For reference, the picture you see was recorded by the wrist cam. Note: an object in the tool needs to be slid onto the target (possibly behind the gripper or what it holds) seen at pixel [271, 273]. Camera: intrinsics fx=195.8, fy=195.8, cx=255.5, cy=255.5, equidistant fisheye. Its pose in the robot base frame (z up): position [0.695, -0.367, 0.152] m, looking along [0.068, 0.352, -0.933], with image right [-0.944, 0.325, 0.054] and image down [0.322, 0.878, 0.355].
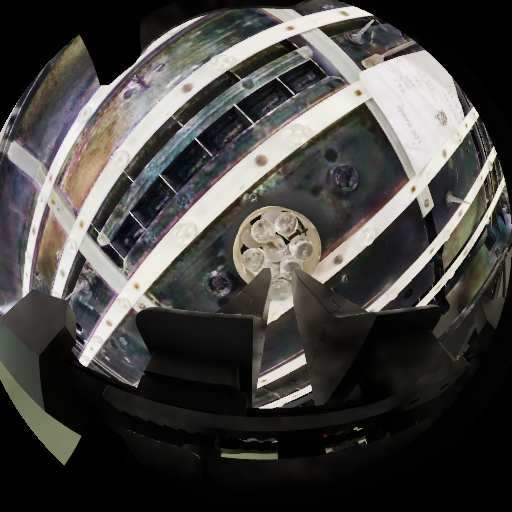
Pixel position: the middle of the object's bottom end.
(279, 289)
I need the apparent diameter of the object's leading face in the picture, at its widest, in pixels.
26
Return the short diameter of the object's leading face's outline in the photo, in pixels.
21
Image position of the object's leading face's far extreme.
(282, 299)
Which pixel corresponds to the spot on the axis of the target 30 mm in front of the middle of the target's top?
(277, 297)
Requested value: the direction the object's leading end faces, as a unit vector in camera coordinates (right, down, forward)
[0.02, -0.41, 0.91]
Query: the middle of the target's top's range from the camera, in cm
13.2 cm
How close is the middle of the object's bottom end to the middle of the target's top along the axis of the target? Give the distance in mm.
17.5 mm
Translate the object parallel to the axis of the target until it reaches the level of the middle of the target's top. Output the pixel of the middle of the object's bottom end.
(275, 276)
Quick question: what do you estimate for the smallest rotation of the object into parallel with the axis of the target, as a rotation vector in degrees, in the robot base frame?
[2, -5, 0]
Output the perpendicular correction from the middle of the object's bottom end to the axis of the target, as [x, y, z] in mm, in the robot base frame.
[2.0, -3.8, 0.0]
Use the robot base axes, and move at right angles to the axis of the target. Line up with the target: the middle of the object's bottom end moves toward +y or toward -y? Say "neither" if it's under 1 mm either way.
-y
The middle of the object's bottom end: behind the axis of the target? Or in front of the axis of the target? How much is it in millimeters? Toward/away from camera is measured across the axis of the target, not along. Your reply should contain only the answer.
3.7 mm behind
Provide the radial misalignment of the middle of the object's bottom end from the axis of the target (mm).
4.3
